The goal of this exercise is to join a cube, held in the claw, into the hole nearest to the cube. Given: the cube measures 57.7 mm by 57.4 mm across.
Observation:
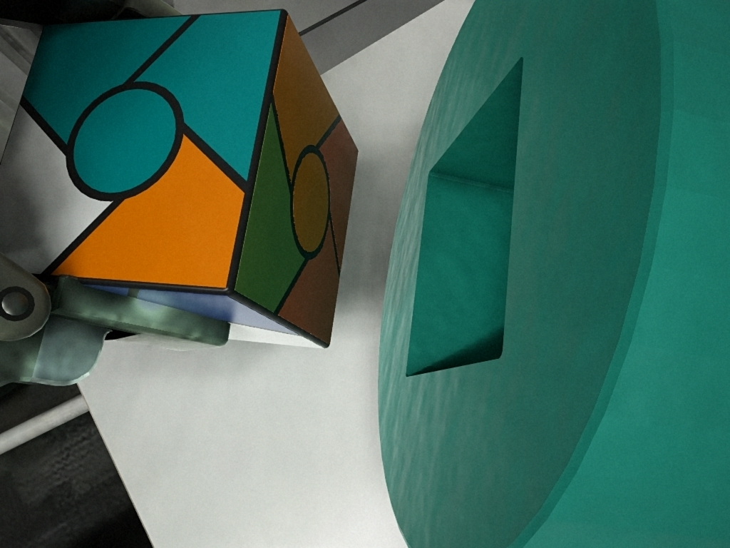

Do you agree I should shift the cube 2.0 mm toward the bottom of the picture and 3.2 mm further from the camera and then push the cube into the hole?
Not yet. Swing the cube's rear end 8.8 degrees toward the top of the picture and 24.3 degrees nearer to the camera, pivoting on its leading end. Then make that move, and push it straight in.

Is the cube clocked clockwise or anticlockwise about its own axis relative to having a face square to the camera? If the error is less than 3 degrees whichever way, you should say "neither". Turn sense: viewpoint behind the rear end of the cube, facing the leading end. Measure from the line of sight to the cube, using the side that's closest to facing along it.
Anticlockwise

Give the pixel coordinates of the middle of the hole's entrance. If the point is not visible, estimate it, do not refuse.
[455, 240]

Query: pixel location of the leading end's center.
[312, 202]

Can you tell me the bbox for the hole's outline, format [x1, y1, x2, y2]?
[405, 53, 523, 377]

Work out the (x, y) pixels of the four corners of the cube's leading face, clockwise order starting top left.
[287, 4], [359, 148], [330, 349], [230, 295]

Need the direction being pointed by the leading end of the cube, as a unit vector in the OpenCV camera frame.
[0.96, 0.06, -0.26]

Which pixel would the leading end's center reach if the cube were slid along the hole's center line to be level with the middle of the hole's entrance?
[461, 232]

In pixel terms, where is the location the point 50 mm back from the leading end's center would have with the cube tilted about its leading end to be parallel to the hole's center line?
[78, 155]
